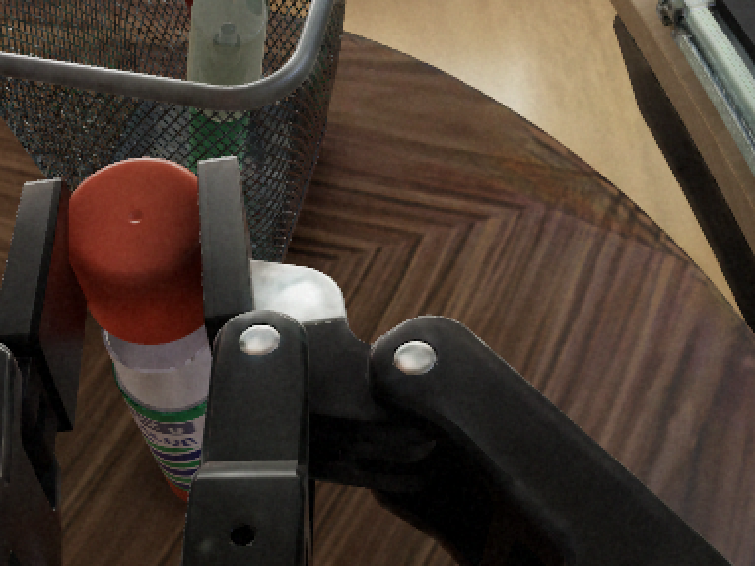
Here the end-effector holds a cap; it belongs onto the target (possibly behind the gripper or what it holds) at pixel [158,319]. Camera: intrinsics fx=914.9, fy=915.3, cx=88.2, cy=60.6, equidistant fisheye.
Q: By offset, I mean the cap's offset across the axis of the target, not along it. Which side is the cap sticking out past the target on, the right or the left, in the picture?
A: right
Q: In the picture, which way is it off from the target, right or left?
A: right
